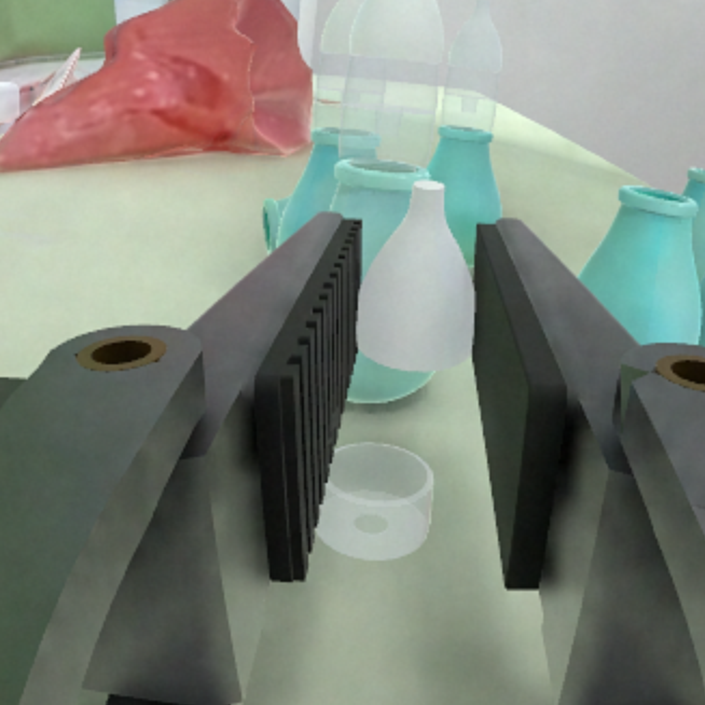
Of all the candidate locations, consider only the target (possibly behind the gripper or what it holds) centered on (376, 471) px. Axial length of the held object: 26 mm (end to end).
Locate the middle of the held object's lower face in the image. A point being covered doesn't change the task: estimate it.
(413, 339)
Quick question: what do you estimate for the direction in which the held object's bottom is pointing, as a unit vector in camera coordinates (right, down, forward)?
[-0.09, 0.84, 0.53]
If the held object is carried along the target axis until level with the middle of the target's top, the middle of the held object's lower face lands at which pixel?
(400, 450)
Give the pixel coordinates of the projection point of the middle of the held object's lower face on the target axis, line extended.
(388, 355)
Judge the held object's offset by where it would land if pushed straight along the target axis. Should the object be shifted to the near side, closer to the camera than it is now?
Yes
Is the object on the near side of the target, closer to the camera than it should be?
No
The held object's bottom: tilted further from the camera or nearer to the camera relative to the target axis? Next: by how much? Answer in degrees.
further, 7°
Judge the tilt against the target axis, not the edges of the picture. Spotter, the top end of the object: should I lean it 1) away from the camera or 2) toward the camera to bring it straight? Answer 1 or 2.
1
